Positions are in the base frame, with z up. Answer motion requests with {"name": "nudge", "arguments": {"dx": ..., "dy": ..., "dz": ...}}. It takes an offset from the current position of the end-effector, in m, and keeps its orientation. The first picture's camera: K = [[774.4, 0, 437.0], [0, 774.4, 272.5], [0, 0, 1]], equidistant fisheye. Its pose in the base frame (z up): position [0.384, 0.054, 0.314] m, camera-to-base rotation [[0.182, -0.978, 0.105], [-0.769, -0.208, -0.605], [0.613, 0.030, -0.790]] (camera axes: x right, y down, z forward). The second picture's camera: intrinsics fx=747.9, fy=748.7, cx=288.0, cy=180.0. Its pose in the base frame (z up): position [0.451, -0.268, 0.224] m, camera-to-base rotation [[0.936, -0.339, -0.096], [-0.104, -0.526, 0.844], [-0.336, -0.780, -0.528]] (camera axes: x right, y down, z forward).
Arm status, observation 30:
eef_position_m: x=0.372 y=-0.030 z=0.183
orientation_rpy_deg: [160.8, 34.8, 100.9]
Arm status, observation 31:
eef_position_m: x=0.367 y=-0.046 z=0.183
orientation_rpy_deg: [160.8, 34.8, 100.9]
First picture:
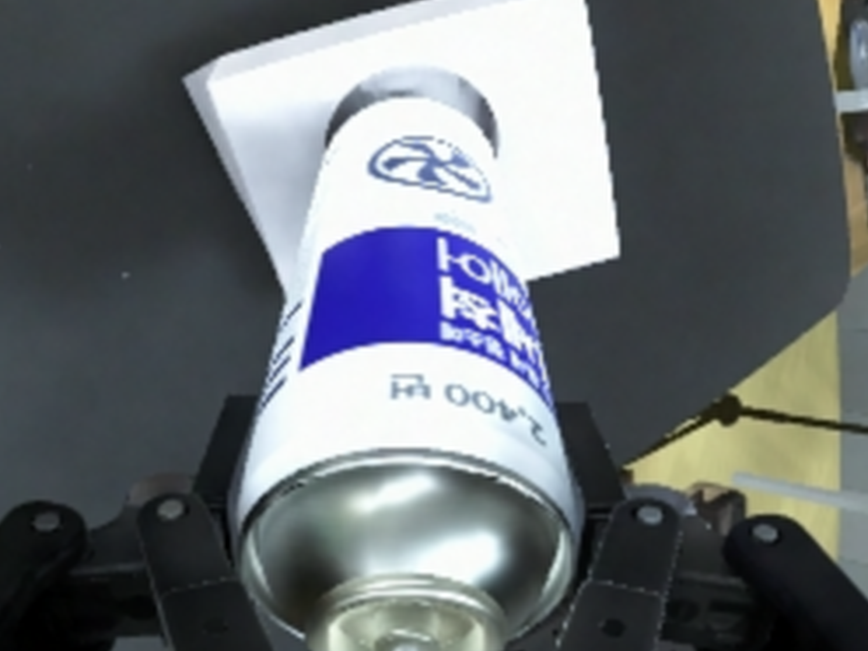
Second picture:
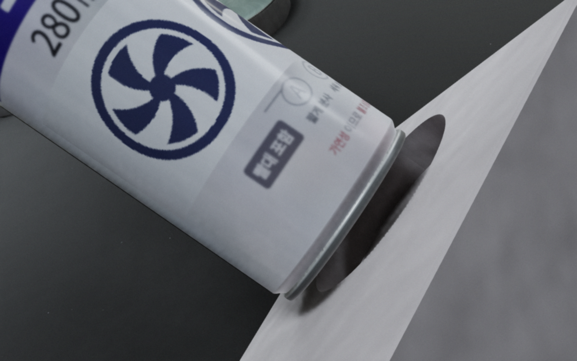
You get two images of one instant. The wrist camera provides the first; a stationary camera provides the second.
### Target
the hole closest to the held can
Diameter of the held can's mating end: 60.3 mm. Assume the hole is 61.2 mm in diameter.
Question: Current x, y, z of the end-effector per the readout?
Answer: x=0.367 y=-0.046 z=0.183
